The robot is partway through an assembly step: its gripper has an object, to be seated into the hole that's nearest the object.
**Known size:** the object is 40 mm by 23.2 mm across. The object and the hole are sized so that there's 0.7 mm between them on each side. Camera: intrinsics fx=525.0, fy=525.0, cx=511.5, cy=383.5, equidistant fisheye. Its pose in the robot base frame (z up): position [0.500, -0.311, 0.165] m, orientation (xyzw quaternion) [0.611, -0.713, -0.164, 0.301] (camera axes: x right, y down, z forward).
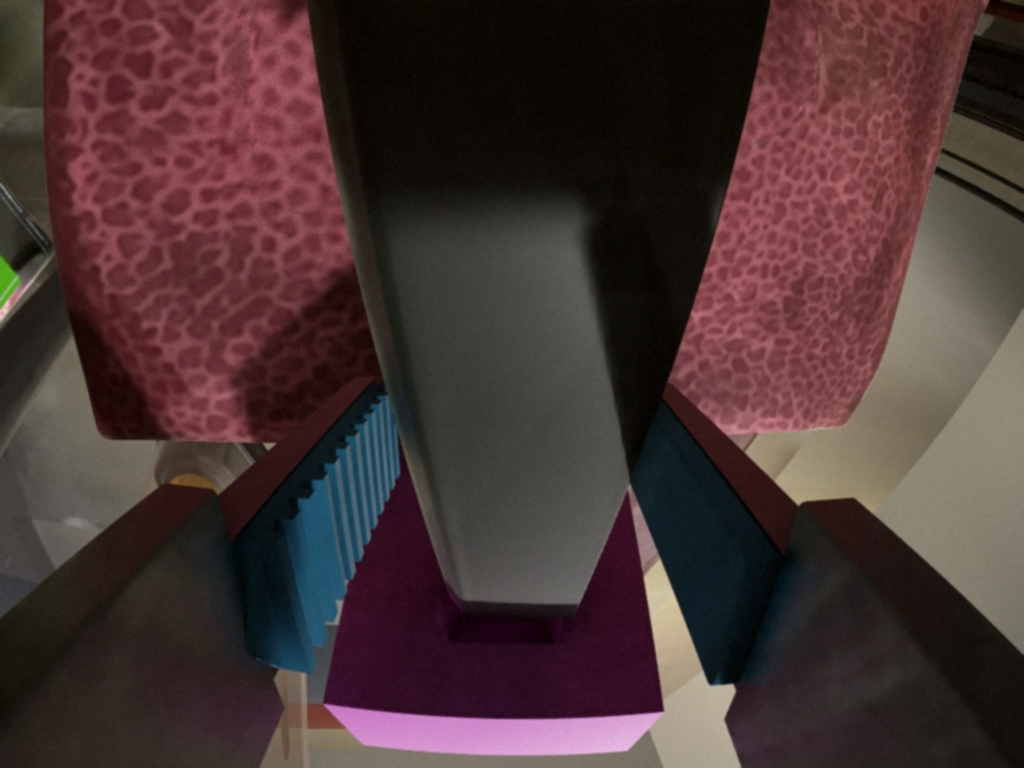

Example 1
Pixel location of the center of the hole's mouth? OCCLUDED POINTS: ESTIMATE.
(499, 610)
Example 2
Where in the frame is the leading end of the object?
(510, 584)
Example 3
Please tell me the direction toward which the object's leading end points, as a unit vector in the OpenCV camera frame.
[-0.01, 0.64, 0.76]
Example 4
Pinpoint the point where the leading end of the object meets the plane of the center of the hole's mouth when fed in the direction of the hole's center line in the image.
(510, 595)
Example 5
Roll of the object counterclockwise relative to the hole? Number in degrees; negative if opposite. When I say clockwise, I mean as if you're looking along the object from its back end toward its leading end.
-1
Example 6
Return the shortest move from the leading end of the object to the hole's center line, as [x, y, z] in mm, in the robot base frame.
[0.4, 4.8, 4.9]
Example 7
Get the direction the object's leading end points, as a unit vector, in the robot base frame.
[-0.98, 0.03, -0.20]
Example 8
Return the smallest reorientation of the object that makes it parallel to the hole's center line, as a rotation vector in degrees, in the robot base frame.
[1, 11, -3]
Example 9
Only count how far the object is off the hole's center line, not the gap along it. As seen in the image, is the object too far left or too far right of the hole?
Too far right
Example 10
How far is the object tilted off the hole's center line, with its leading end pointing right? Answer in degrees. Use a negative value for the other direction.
0
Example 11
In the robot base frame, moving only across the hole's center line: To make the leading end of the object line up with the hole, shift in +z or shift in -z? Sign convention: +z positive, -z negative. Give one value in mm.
5
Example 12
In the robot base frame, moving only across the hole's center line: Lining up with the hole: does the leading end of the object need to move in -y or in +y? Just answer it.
+y
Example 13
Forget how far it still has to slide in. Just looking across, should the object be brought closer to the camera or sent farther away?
closer
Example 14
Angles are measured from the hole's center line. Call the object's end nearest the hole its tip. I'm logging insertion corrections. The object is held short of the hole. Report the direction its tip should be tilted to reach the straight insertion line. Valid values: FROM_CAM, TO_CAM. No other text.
TO_CAM
